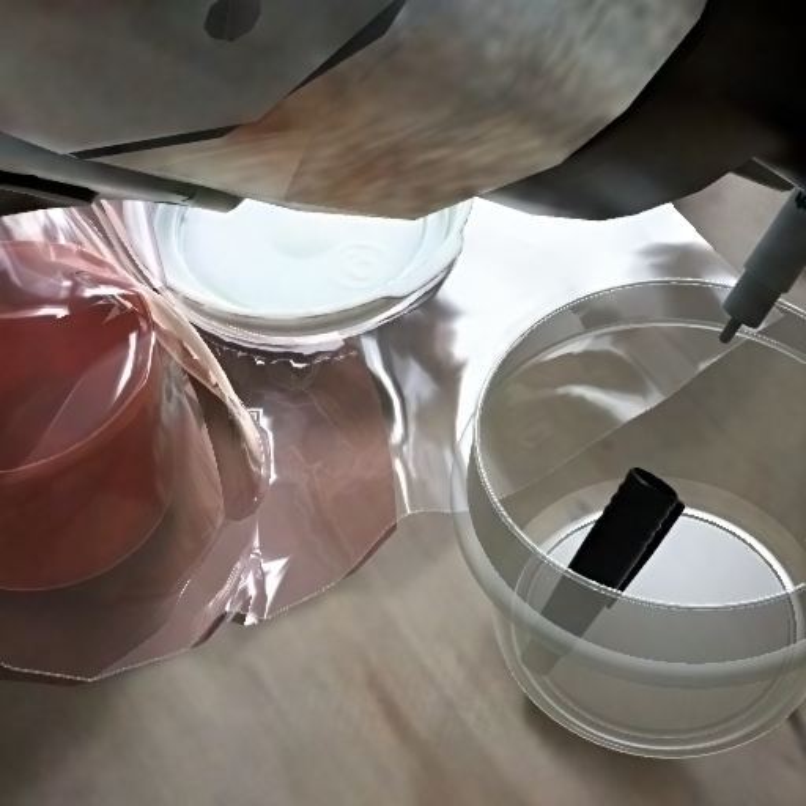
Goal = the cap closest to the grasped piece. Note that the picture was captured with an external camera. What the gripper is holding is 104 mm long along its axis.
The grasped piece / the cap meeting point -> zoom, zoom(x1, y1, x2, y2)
zoom(406, 190, 806, 590)
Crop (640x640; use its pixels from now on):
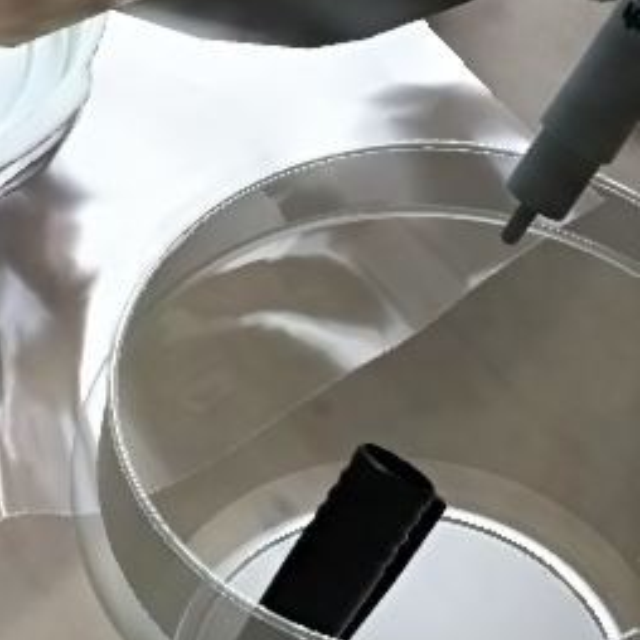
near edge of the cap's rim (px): (394, 474)
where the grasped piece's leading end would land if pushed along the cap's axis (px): (366, 454)
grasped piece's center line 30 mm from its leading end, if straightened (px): (632, 50)

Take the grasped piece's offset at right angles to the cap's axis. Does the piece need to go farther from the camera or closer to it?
Farther from the camera, by 5 mm.

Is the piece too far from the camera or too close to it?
Too close to the camera, by 5 mm.
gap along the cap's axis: 34 mm
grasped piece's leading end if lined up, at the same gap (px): (537, 258)
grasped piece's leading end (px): (505, 243)
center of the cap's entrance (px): (399, 467)
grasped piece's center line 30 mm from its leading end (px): (632, 57)

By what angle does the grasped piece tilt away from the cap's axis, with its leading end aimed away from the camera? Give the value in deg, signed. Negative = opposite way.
10

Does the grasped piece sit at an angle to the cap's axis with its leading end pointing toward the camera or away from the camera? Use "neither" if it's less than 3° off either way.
away
